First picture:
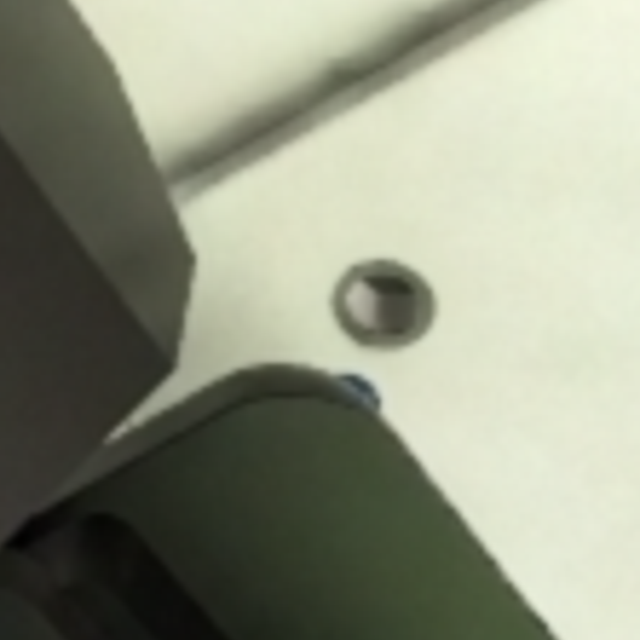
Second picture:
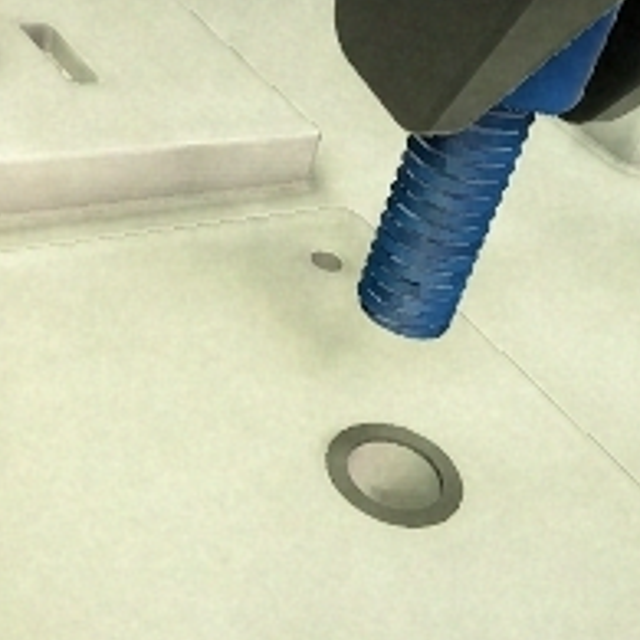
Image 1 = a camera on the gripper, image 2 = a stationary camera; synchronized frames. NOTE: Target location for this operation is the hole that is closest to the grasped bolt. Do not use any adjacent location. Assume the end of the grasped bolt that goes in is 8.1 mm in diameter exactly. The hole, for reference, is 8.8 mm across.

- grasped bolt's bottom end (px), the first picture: x=345, y=401

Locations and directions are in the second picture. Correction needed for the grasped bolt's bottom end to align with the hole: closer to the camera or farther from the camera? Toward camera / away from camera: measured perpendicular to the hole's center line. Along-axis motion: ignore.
closer

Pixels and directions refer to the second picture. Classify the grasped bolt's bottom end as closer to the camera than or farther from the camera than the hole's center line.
farther
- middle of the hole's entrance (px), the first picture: x=383, y=305
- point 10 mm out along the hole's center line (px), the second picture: x=431, y=389
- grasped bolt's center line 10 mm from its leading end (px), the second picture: x=442, y=201
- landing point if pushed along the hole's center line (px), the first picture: x=361, y=332
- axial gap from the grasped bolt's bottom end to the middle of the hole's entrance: 15.4 mm
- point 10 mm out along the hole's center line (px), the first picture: x=374, y=349
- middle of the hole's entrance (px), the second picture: x=395, y=472

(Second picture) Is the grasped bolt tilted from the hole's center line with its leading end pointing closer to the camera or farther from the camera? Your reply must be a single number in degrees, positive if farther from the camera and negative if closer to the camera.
-2
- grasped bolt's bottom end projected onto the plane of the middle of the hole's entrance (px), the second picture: x=350, y=443

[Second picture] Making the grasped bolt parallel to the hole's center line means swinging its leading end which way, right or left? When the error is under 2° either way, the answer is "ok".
ok
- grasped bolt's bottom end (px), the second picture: x=402, y=308

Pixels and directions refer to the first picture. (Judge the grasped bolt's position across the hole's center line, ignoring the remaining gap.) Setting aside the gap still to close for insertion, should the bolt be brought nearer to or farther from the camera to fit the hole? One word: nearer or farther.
nearer

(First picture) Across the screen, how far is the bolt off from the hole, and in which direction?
1.9 mm to the left

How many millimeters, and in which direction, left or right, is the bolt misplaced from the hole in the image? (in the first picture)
1.9 mm, left
